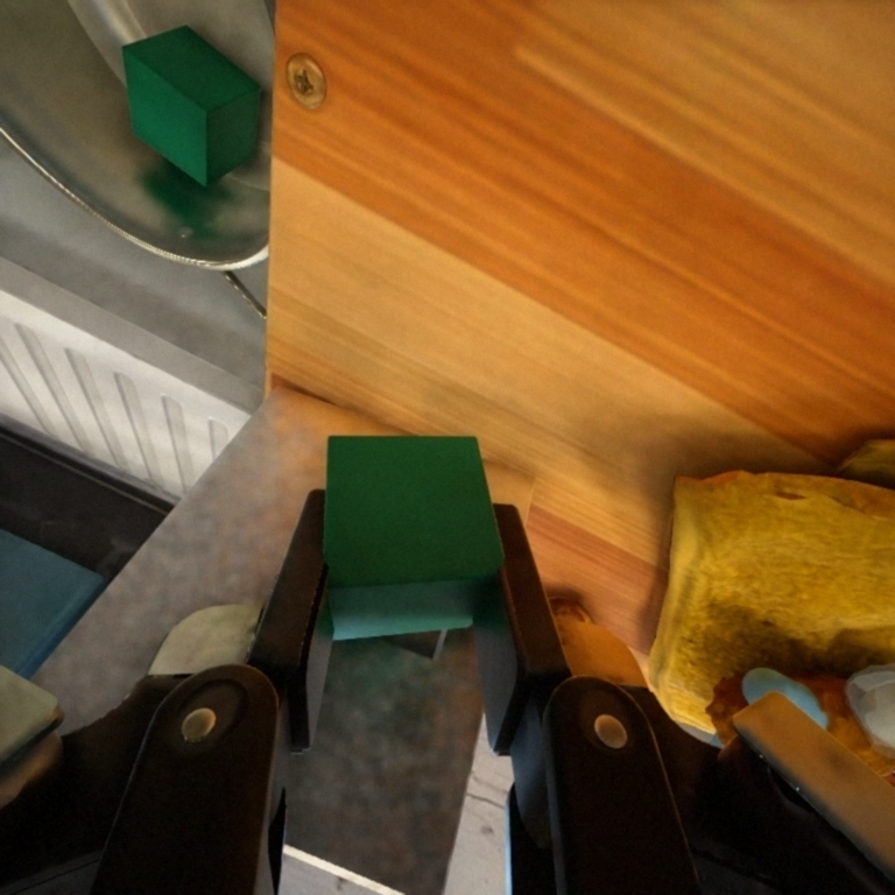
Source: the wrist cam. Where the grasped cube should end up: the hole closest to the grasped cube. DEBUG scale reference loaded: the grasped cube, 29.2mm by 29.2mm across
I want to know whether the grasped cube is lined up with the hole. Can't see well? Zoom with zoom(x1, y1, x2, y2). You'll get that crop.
zoom(240, 480, 560, 800)
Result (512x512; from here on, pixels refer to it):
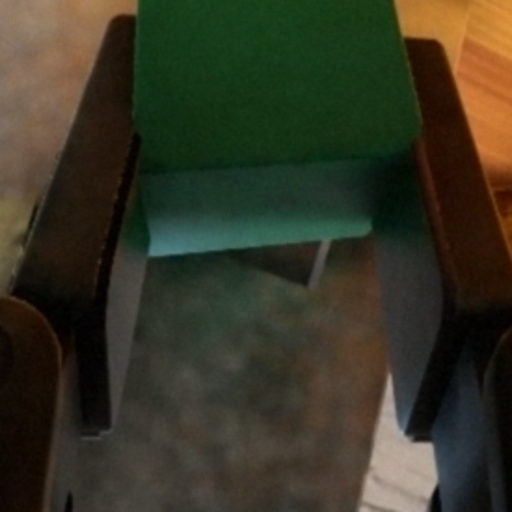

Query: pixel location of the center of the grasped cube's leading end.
(250, 138)

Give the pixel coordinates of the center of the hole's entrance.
(250, 146)

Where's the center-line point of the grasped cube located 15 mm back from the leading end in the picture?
(261, 89)

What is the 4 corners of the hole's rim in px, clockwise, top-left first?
(196, 28), (374, 93), (315, 291), (103, 209)

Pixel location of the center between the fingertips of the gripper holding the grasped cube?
(278, 73)

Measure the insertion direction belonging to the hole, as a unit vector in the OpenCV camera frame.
[-0.17, 0.60, 0.78]

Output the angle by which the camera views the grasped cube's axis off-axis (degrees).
23

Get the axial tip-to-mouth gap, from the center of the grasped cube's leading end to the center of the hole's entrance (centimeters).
0.48

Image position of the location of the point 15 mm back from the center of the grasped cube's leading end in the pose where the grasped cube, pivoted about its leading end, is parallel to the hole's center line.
(259, 91)

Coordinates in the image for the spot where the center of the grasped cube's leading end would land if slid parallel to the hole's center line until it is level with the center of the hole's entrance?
(248, 151)

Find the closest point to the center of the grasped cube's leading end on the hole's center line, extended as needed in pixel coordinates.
(252, 133)

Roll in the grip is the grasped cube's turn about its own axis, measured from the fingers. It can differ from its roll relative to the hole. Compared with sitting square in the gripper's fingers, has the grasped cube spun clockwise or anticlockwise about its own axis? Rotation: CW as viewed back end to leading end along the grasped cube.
anticlockwise

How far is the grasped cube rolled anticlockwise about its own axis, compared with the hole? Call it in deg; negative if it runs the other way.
+25

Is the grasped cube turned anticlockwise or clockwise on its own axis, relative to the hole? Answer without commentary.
anticlockwise

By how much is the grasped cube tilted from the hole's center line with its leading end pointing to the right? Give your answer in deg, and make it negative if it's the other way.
-1

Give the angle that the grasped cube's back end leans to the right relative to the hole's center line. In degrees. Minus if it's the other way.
+1

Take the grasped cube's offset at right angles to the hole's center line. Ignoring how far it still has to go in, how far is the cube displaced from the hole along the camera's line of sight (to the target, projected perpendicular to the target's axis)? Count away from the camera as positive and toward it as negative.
-0.7 mm

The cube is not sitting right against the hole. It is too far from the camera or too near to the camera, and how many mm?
Too near to the camera, by 0.7 mm.

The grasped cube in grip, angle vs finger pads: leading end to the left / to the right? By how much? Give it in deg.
2° left
